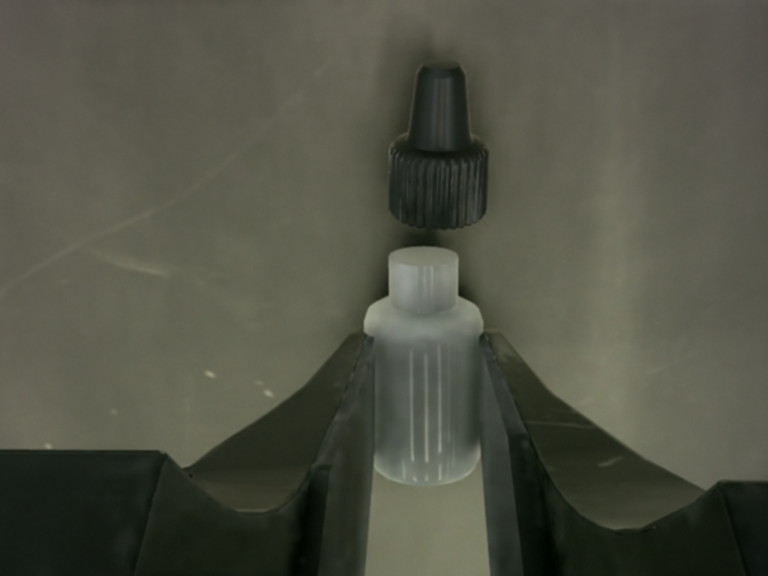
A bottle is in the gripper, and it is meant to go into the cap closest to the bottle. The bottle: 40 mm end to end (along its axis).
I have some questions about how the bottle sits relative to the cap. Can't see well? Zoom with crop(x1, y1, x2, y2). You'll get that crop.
crop(210, 80, 610, 480)
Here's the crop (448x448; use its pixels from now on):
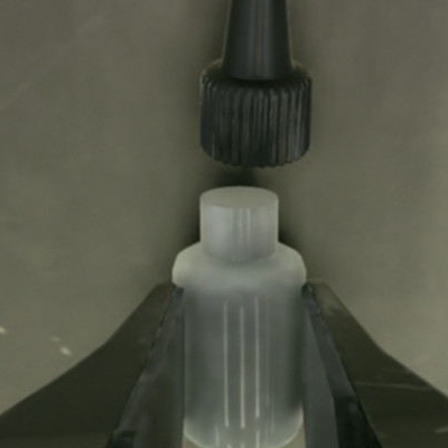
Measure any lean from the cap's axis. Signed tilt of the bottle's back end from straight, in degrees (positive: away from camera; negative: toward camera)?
-12°
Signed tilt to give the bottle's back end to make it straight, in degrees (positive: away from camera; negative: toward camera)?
+12°
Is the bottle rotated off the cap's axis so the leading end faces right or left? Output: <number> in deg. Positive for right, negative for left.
-1
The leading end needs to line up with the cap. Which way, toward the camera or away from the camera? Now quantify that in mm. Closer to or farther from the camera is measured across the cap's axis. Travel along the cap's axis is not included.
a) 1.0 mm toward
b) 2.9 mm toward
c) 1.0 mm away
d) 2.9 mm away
b
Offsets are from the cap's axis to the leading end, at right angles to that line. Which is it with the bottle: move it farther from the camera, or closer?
Move it closer to the camera, 2.9 mm.
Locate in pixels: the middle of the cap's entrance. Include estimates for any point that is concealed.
(254, 146)
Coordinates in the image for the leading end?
(238, 197)
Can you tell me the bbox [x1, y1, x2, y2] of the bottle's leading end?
[200, 186, 278, 208]
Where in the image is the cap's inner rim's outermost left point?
(209, 145)
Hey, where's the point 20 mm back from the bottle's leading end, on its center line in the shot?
(238, 317)
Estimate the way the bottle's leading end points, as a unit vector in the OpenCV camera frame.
[-0.01, -0.95, -0.32]
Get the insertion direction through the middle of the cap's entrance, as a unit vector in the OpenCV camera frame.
[0.00, -0.86, -0.51]
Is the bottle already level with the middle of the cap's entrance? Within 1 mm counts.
no
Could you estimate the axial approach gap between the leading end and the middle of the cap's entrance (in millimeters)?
10.0
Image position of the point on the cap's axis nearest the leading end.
(252, 206)
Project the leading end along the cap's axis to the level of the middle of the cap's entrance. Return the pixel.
(240, 137)
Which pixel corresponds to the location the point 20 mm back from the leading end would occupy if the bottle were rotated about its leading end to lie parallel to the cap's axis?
(236, 304)
